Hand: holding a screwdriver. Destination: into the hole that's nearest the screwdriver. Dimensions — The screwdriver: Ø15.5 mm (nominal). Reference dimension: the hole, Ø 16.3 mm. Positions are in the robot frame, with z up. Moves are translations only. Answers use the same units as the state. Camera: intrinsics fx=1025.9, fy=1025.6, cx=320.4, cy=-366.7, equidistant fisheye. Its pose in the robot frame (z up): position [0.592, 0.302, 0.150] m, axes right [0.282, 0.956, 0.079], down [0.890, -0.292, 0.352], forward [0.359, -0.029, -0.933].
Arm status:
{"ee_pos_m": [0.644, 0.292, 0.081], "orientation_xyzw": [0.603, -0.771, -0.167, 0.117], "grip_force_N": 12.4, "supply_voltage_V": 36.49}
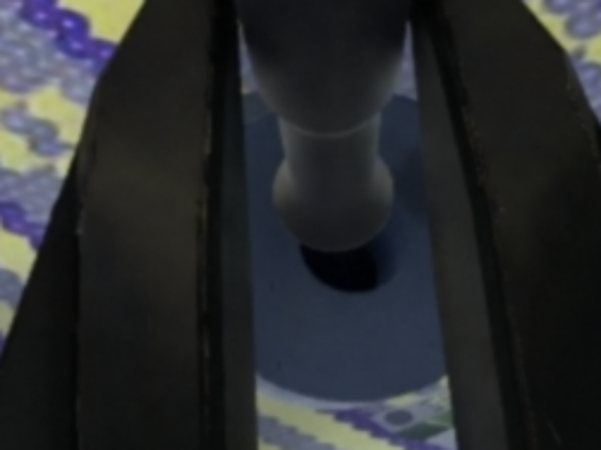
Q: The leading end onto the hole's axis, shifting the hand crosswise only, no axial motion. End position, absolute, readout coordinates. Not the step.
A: [0.647, 0.297, 0.083]

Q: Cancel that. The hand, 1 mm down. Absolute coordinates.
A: [0.644, 0.292, 0.080]
